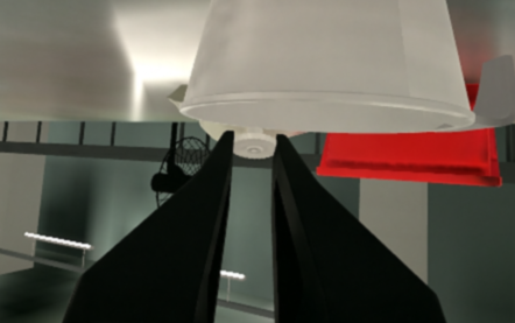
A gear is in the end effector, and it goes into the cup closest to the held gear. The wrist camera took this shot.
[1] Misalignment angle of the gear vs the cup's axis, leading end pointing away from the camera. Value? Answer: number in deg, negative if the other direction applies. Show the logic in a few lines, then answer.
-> If it were straight, the gear would be seen about 86° from end-on
It's seen about 63° from end-on
Its rear end leans 86 - 63 = 23° closer to the camera, so its leading end points farther from the camera
Answer: +23
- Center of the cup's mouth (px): (319, 121)
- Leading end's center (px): (255, 130)
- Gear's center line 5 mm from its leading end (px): (254, 143)
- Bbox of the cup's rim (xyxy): [187, 102, 466, 132]
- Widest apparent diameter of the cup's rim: 279 px
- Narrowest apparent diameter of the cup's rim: 30 px
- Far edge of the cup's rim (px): (311, 131)
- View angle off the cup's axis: 84 degrees
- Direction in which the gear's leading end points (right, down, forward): [0.04, -0.86, 0.50]
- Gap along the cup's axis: 4.0 mm
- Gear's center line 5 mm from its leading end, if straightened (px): (254, 145)
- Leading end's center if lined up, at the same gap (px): (318, 133)
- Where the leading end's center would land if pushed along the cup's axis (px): (255, 118)
